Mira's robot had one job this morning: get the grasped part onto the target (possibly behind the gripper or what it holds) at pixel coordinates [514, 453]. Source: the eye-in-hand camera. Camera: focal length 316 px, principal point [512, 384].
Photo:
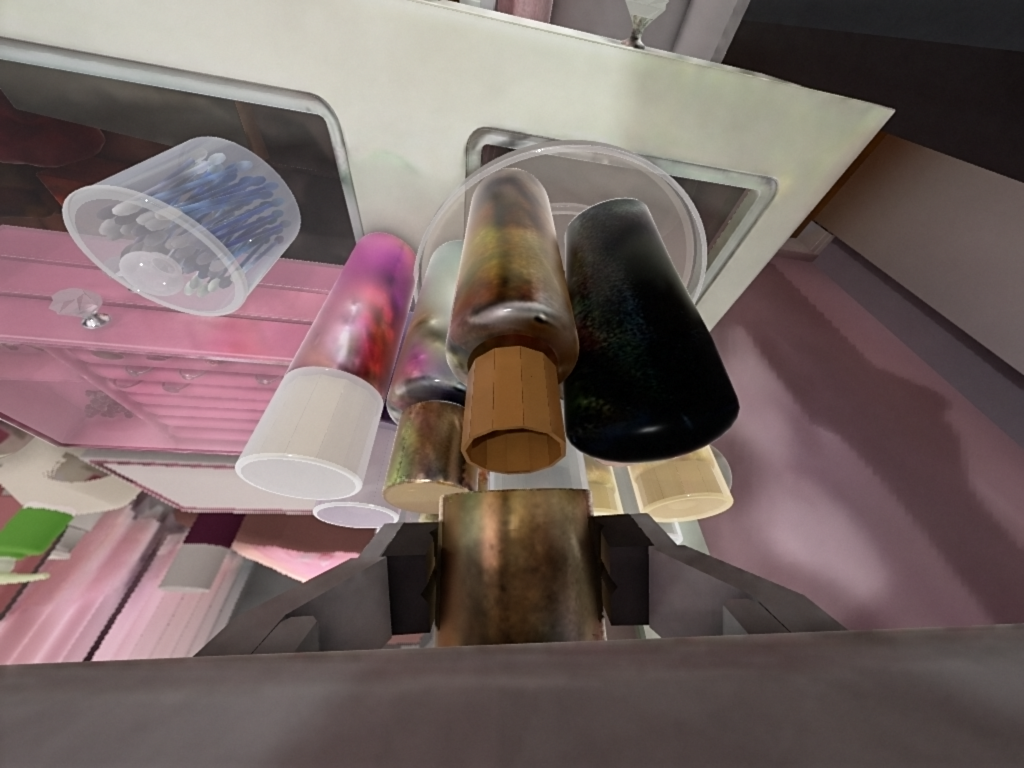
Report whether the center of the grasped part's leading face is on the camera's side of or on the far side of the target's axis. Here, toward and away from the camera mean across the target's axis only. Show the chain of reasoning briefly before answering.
Leading end at [515, 493], target at [514, 453]
Gap along the axis ≈ 16.2 mm
Pushed straight on, it lands at [514, 440]
Its miss has a component of 13.3 px towards the camera
Scale that way ≈ 1.5 px/mm
Offset = 13.3 / 1.5 = 8.9 mm
Answer: camera's side
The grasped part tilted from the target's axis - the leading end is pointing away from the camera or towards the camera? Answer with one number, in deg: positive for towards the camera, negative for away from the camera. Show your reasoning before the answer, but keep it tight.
If it were straight, the grasped part would be seen about 70° from end-on
It's seen about 87° from end-on
Its rear end leans 87 - 70 = 17° away from the camera, so its leading end points towards the camera
Answer: 17
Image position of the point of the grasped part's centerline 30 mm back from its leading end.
[520, 628]
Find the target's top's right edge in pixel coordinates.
[567, 452]
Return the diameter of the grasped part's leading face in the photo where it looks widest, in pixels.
151 px
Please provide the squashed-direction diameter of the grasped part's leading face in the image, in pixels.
9 px
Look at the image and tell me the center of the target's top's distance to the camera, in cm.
10.5 cm
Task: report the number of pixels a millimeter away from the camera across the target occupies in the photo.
1.4
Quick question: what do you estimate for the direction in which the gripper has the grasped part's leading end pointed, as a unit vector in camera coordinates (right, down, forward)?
[-0.03, -0.93, 0.38]
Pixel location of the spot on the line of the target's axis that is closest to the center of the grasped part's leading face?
[516, 504]
